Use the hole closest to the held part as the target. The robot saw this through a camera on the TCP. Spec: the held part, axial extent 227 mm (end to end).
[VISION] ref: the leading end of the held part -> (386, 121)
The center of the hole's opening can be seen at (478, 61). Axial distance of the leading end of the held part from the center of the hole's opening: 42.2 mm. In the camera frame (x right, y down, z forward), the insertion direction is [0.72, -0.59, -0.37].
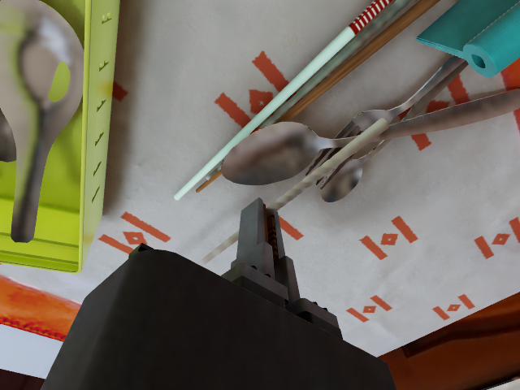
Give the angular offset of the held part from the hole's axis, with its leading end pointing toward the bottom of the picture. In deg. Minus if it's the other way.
1
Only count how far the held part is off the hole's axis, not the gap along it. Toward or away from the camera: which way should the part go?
Toward the camera
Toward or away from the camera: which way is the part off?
Away from the camera
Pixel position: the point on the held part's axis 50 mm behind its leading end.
(307, 182)
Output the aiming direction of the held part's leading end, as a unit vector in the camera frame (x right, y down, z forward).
[0.72, -0.58, -0.37]
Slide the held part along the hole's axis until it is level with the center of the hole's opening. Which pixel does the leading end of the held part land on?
(470, 56)
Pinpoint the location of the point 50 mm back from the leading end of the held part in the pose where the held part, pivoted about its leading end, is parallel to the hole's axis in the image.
(308, 183)
